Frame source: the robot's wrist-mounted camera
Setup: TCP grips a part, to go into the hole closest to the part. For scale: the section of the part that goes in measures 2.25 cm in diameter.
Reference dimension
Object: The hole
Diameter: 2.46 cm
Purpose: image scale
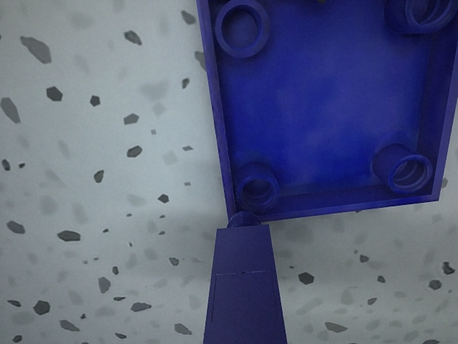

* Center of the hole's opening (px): (258, 194)
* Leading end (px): (244, 223)
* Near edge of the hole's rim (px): (255, 179)
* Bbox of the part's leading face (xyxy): [229, 210, 260, 236]
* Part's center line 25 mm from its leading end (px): (245, 247)
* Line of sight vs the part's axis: 33.4°
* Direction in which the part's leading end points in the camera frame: [0.03, -0.40, 0.92]
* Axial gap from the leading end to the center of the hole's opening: 29.1 mm
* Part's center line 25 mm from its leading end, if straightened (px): (248, 247)
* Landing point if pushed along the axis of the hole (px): (241, 202)

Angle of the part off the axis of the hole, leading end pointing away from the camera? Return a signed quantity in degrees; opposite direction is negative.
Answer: +0.9

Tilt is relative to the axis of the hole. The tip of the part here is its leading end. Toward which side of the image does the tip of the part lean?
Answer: Right

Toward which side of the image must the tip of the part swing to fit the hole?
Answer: Left

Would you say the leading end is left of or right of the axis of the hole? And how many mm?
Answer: 13.0 mm left

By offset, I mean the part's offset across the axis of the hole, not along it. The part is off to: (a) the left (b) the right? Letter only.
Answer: a

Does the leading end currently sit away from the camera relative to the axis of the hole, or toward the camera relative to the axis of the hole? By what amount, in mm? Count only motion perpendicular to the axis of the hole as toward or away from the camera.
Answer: 4.2 mm away
